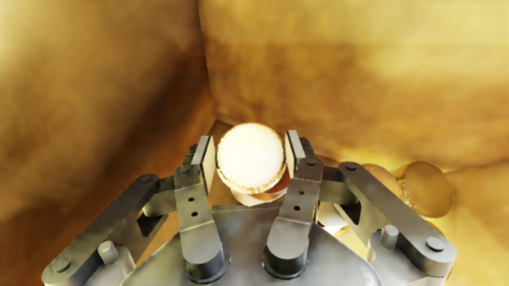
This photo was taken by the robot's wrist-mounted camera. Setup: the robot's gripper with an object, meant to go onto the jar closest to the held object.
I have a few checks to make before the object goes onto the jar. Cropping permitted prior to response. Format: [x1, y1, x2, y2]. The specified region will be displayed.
[170, 50, 360, 240]
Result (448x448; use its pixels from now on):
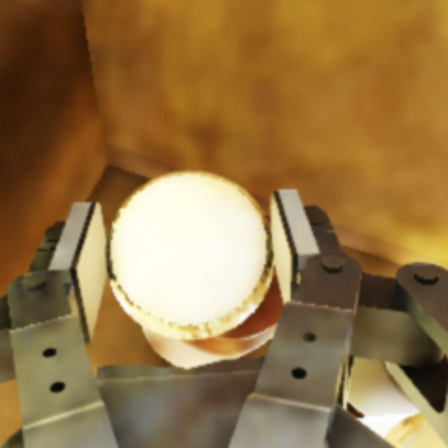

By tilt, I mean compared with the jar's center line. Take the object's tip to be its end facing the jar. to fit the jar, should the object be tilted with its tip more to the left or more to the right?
left

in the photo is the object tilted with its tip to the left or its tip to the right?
right
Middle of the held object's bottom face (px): (190, 256)
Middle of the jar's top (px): (239, 266)
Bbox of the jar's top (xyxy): [174, 206, 302, 332]
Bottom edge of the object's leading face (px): (190, 340)
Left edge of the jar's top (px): (173, 263)
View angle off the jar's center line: 22°
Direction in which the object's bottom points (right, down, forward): [0.04, 0.35, 0.93]
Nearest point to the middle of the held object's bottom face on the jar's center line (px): (246, 259)
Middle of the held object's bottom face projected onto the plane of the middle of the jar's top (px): (185, 264)
